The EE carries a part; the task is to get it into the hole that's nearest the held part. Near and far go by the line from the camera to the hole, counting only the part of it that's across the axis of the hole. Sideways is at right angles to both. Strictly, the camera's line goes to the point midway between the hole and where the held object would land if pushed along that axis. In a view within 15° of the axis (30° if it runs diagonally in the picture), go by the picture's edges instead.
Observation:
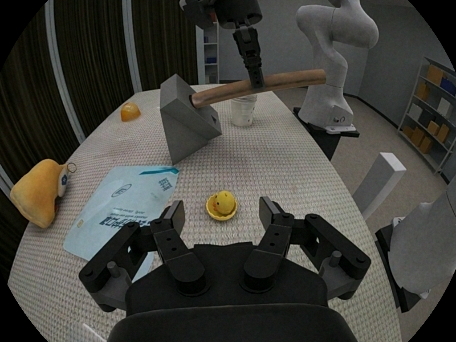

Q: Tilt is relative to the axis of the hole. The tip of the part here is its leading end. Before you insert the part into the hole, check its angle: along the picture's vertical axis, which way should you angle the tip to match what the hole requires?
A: Down

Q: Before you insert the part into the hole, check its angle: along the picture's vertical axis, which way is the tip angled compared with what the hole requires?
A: Up
